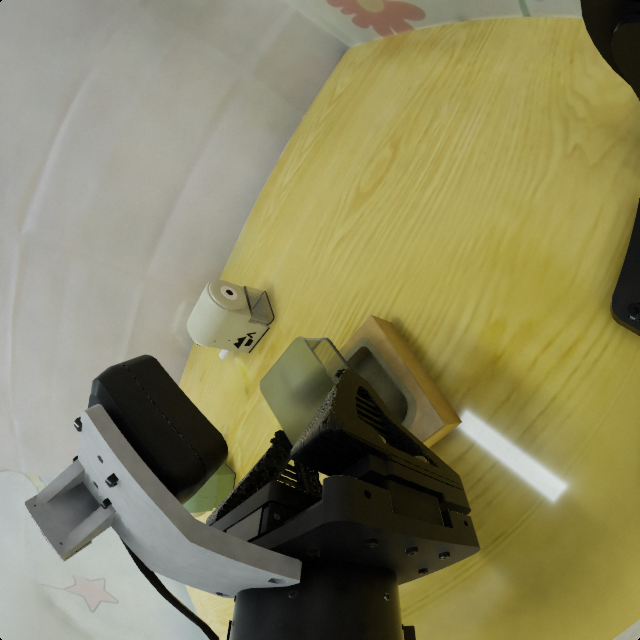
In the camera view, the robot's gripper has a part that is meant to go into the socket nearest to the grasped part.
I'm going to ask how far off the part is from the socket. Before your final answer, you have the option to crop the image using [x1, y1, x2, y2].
[230, 320, 420, 510]
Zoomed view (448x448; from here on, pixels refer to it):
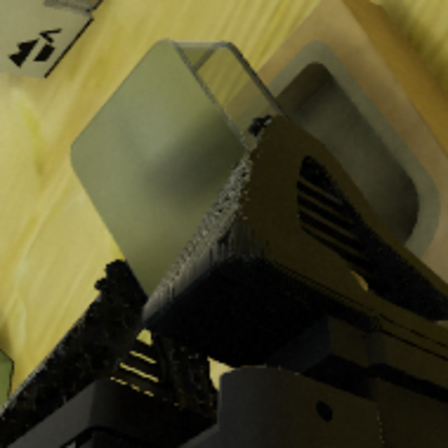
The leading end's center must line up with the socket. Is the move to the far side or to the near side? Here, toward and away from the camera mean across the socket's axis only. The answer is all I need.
near side
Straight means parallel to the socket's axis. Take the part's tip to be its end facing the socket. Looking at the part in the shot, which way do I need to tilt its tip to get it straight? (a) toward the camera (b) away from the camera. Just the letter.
a
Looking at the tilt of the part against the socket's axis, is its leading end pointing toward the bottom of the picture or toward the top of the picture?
up
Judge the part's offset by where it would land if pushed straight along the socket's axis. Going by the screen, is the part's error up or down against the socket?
The error is up on the screen.
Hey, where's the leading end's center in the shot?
[231, 181]
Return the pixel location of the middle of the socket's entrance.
[310, 190]
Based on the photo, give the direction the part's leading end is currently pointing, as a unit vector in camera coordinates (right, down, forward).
[0.61, 0.06, 0.79]
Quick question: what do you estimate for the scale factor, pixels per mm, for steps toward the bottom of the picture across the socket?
3.6
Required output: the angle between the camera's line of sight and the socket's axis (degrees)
39
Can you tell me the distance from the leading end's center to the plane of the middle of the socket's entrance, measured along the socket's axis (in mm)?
27
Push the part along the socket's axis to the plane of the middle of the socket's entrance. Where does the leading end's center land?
[300, 184]
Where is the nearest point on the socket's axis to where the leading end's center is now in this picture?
[241, 188]
